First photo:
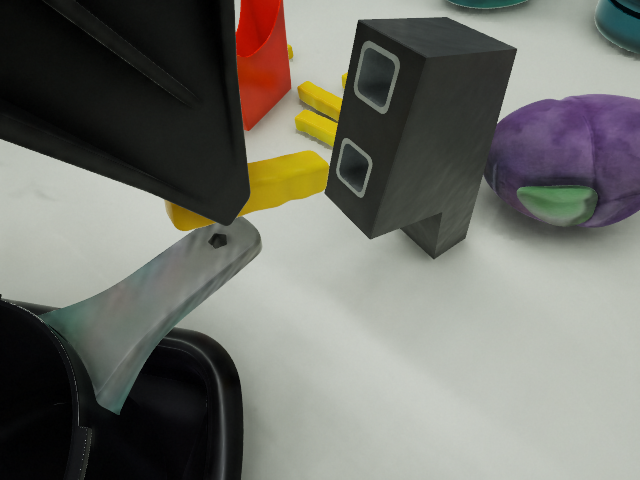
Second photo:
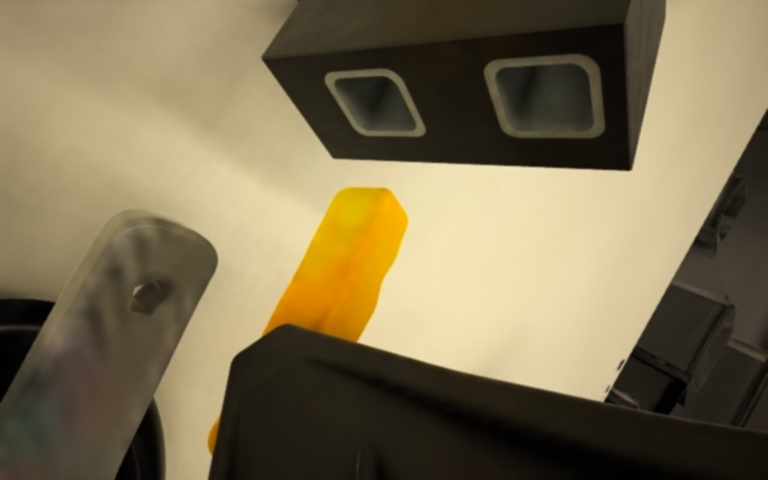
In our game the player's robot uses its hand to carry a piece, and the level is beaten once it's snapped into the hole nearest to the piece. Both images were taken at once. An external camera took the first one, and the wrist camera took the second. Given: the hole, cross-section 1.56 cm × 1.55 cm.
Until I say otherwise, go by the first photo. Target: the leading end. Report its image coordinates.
[321, 169]

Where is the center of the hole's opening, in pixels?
[353, 167]

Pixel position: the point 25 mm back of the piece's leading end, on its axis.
[257, 186]

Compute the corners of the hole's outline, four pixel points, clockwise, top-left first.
[345, 140], [370, 161], [360, 194], [338, 173]

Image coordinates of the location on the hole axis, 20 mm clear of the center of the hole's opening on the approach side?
[310, 178]

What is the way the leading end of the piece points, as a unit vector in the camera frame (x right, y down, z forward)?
[0.82, -0.29, 0.49]

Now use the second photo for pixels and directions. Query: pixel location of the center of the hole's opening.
[375, 105]

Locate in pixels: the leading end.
[379, 198]

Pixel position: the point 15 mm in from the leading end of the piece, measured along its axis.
[348, 263]

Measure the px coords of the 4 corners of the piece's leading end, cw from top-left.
[343, 181], [391, 182], [413, 215], [368, 212]

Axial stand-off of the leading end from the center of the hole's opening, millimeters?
20.1 mm

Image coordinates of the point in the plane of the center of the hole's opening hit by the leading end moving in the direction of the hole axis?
[414, 123]

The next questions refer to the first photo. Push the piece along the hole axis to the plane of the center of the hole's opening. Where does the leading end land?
[365, 158]

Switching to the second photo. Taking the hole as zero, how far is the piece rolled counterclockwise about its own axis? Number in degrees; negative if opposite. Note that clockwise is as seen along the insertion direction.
3.4

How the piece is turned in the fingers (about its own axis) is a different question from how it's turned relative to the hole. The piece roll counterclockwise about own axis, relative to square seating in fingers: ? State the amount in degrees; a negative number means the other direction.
-8.8

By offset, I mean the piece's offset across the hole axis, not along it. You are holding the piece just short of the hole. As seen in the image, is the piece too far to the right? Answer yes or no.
Yes
